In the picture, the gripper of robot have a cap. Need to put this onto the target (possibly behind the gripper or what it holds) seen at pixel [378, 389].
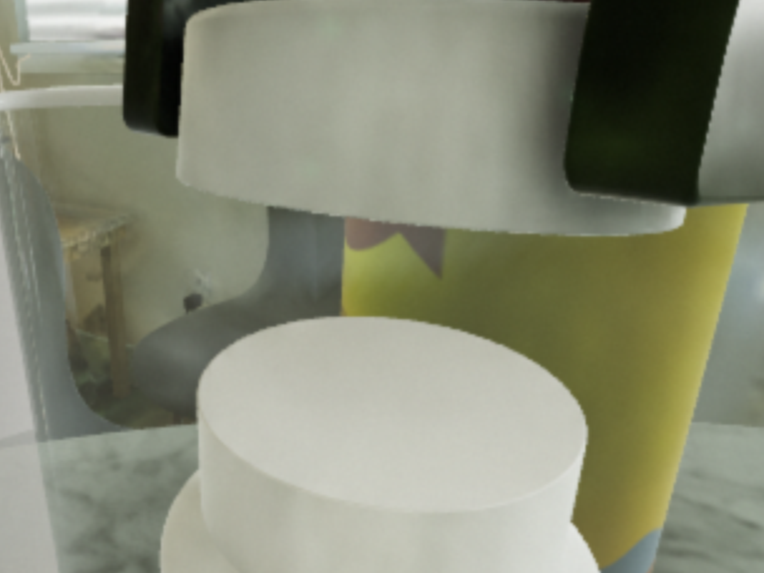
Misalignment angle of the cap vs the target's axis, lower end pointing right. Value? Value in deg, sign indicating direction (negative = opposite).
-3.9
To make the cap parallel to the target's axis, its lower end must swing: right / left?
Right
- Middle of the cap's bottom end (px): [405, 192]
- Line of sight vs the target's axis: 60.5°
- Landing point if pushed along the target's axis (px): [391, 382]
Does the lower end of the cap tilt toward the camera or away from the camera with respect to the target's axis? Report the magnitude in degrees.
Toward, 8.3°
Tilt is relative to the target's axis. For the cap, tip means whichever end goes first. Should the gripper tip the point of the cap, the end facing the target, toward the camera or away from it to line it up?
Away from it
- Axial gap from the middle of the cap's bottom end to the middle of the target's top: 22 mm
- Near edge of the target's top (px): [368, 507]
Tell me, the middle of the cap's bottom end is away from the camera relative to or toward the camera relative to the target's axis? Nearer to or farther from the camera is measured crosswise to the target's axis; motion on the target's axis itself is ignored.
Away
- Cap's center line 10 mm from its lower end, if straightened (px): [413, 92]
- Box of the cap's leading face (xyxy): [178, 167, 681, 238]
